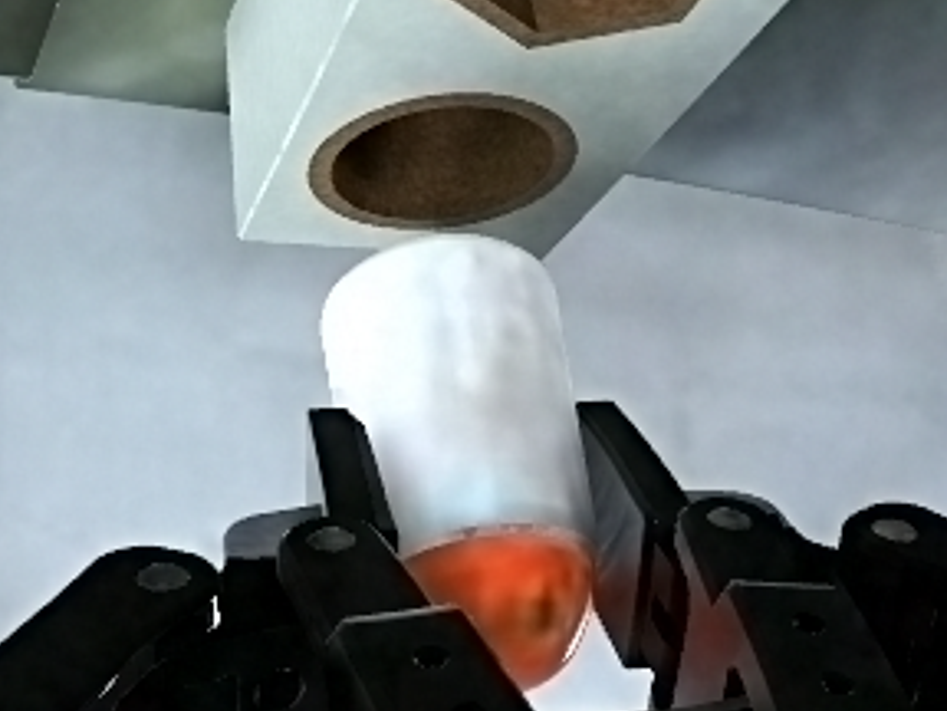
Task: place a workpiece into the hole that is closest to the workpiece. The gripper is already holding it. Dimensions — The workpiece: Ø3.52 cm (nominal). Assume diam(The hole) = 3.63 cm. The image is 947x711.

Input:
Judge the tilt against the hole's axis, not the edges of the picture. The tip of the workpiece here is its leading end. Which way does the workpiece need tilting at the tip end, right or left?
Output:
Right
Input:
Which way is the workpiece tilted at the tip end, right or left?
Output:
Left
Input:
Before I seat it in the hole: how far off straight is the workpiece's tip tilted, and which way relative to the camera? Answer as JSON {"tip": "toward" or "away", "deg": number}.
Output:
{"tip": "away", "deg": 15}
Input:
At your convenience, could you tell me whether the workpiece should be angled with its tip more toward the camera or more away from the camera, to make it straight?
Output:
Toward
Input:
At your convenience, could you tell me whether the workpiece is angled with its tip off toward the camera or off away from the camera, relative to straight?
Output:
Away
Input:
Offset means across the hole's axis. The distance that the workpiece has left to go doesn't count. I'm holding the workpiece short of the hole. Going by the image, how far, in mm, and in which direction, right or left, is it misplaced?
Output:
3.6 mm, left
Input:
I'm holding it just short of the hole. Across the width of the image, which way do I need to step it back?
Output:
To the right.
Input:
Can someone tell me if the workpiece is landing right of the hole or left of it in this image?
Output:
It's landing left of it.
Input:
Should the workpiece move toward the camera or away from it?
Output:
away
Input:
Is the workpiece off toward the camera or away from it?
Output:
toward
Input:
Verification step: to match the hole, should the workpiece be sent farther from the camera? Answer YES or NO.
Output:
YES
